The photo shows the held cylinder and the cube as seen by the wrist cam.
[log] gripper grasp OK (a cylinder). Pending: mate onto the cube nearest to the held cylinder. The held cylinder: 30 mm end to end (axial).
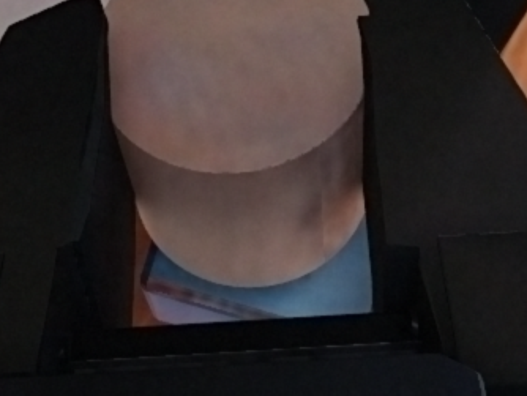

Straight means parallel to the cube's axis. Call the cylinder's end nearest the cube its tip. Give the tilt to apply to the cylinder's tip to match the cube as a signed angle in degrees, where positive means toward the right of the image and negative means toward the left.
-5°
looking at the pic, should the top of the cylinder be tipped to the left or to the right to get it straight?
right
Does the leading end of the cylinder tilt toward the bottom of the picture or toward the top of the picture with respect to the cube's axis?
down
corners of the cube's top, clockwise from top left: (203, 68), (424, 128), (371, 355), (134, 286)
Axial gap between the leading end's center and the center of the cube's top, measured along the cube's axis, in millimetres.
Hard to tell from nearly end-on: probably 4 to 20 mm. A look from the side would settle it.
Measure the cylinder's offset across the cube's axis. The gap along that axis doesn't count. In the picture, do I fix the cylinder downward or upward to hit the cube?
Fix it downward in the picture.
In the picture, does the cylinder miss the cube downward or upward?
It misses upward in the picture.
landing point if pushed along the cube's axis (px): (251, 188)
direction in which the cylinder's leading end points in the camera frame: [0.06, 0.56, 0.83]
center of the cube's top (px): (283, 205)
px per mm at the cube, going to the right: 7.8
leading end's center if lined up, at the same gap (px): (286, 193)
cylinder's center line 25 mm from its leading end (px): (236, 68)
